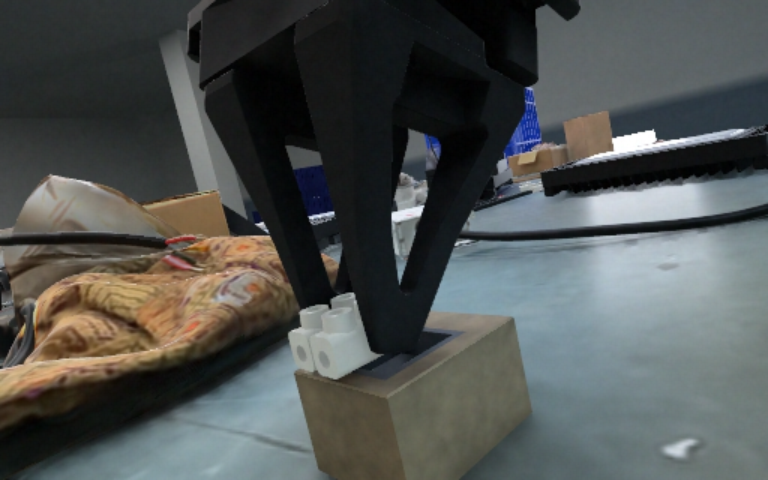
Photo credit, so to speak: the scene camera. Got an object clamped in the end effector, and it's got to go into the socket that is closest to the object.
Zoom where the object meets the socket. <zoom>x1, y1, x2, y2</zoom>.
<zoom>220, 170, 530, 480</zoom>
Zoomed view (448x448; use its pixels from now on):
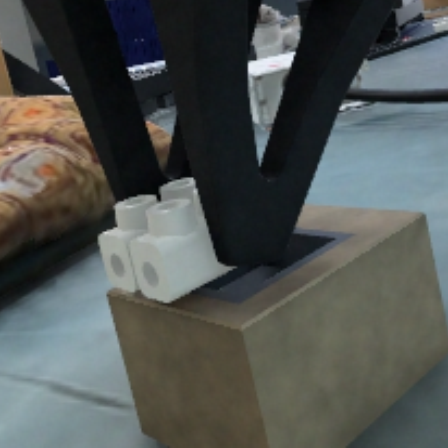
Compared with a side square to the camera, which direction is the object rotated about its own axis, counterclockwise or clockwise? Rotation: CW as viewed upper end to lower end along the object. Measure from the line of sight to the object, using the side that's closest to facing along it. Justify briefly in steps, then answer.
Across its lower end, its midline runs from (139, 294) to (238, 245)
Square to the camera, that would run from (129, 284) to (253, 252)
So it's rolled about 33° counterclockwise
Answer: counterclockwise
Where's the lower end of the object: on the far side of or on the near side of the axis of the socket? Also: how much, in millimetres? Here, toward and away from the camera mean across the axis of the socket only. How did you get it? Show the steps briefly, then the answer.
Lower end at (191, 268), socket at (248, 257)
Gap along the axis ≈ 3.6 mm
Pushed straight in, it lands at (196, 286)
Its miss has a component of 15.2 px to the near side
Scale that way ≈ 1.79 px/mm
Offset = 15.2 / 1.79 = 8.5 mm
Answer: 8.5 mm to the near side
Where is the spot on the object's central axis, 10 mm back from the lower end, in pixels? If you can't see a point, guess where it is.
(179, 217)
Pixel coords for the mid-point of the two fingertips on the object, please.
(207, 258)
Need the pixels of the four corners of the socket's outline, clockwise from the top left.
(158, 277), (253, 228), (337, 238), (240, 295)
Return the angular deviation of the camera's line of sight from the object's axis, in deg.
71
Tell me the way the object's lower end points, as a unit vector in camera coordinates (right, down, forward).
[0.21, 0.97, 0.13]
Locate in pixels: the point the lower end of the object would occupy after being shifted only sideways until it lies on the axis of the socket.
(244, 240)
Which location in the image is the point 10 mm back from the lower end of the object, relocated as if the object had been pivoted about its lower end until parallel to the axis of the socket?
(179, 217)
